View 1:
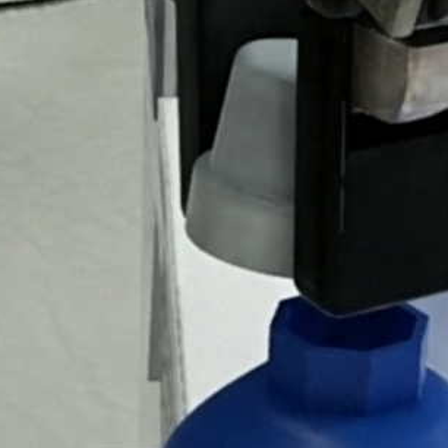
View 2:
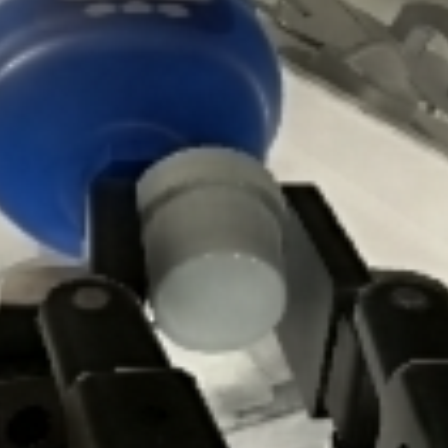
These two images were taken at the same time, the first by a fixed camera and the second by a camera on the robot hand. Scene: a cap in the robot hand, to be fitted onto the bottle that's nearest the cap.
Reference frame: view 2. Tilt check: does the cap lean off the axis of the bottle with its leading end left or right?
Right
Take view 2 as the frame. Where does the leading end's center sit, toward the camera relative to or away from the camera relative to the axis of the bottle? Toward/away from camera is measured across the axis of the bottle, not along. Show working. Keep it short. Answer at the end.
View 2: leading end at [205, 212], bottle at [137, 211]
View 1: leading end at [285, 246], bottle at [349, 320]
Let g be the gap along the axis, d the offset away from view 2's camera, and s the offset to the right in view 2
s ≈ 10.7 mm
In view 2 it looks 1.3 mm out along the axis: 0.43 g + 0.9 d - 0.06 s = 1.3
In view 1 it looks 8.6 mm out along the axis: 0.91 g + 0.3 d + 0.3 s = 8.6
Solving: g = 6.2 mm, d = -0.8 mm
=> Toward
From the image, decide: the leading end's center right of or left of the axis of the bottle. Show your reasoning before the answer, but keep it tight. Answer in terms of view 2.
Leading end at [205, 212], bottle at [137, 211]
Gap along the axis ≈ 6.3 mm
Pushed straight on, it lands at [201, 196]
Its miss has a component of 65.7 px right
Scale that way ≈ 6.17 px/mm
Offset = 65.7 / 6.17 = 10.6 mm
=> Right
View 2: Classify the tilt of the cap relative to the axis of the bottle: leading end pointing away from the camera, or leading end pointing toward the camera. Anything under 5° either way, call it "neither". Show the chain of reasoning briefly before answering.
If it were straight, the cap would be seen about 26° from end-on
It's seen about 35° from end-on
Its back end leans 35 - 26 = 9° away from the camera, so its leading end points toward the camera
=> Toward
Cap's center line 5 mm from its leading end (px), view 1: [292, 207]
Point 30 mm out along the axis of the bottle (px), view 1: [360, 86]
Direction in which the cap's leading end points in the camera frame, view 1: [-0.18, 0.92, 0.35]
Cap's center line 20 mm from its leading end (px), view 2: [216, 290]
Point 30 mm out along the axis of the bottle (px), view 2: [146, 303]
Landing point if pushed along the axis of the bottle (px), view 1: [283, 293]
